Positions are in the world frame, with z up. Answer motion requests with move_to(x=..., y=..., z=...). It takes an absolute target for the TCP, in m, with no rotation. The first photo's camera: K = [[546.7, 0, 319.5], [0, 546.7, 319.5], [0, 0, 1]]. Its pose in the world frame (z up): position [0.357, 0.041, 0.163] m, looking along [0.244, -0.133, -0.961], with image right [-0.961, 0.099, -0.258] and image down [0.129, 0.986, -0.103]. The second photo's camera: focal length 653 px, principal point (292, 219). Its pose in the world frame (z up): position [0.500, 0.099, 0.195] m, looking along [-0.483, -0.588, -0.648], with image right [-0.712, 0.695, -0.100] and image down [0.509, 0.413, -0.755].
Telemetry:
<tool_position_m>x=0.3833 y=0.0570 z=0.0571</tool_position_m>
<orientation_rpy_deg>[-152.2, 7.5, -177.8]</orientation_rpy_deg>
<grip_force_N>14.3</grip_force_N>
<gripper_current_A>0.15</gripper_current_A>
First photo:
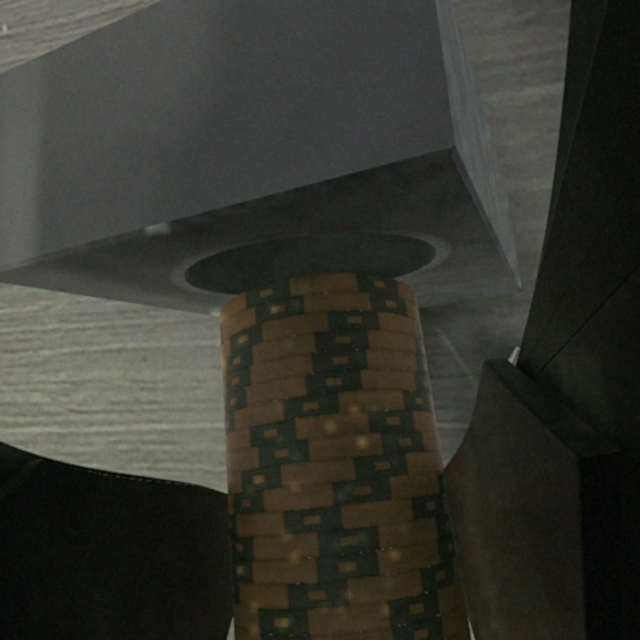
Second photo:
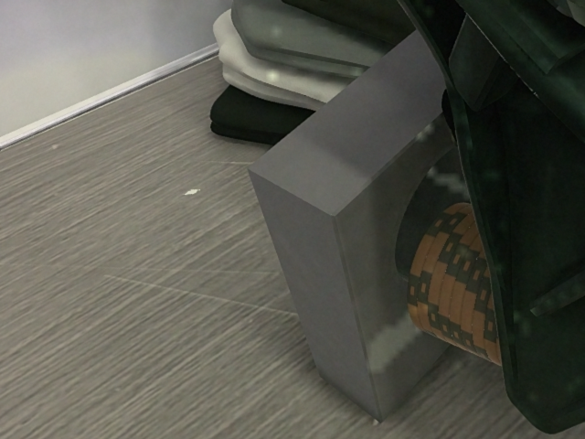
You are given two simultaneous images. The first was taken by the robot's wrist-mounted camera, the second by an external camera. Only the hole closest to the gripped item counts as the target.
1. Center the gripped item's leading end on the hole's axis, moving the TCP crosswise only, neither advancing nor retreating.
move_to(x=0.3799, y=0.0570, z=0.0726)
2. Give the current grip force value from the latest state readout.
14.3 N
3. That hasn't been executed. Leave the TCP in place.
move_to(x=0.3833, y=0.0570, z=0.0571)
